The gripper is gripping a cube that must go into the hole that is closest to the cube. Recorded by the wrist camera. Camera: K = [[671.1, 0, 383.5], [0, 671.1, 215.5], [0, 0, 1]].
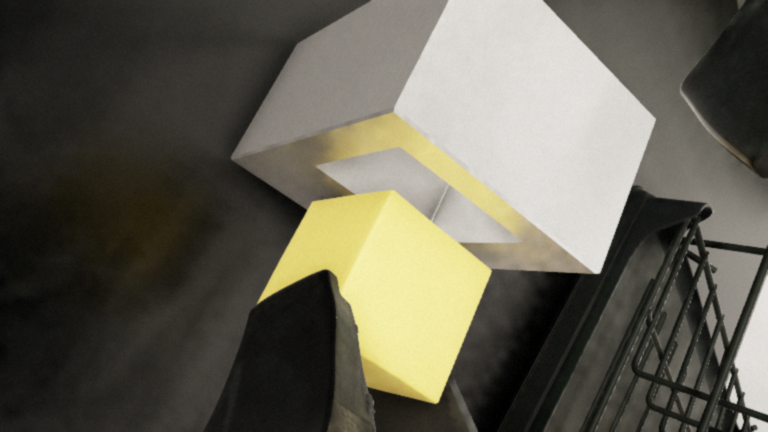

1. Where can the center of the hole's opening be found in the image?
(414, 202)
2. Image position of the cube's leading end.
(400, 233)
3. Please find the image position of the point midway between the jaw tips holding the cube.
(353, 325)
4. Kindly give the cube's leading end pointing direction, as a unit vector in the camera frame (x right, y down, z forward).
[0.41, -0.84, 0.36]
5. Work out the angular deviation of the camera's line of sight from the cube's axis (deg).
69.6
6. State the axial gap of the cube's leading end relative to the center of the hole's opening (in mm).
4.1
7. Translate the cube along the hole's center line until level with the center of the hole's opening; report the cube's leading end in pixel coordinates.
(407, 219)
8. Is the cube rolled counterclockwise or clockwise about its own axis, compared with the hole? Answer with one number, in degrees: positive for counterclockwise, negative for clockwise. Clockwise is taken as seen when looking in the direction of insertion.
-2.7
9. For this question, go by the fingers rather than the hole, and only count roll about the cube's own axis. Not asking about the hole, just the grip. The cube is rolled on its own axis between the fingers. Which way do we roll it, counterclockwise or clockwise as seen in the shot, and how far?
Clockwise, 10.3°
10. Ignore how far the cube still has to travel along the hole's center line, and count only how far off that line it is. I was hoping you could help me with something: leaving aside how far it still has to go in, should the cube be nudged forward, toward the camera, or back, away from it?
forward
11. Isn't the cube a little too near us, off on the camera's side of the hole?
No
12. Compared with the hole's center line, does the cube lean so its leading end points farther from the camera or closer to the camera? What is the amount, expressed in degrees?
3.7° farther
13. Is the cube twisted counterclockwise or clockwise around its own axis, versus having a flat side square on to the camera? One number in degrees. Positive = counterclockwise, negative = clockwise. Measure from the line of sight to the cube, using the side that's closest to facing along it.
-32.5
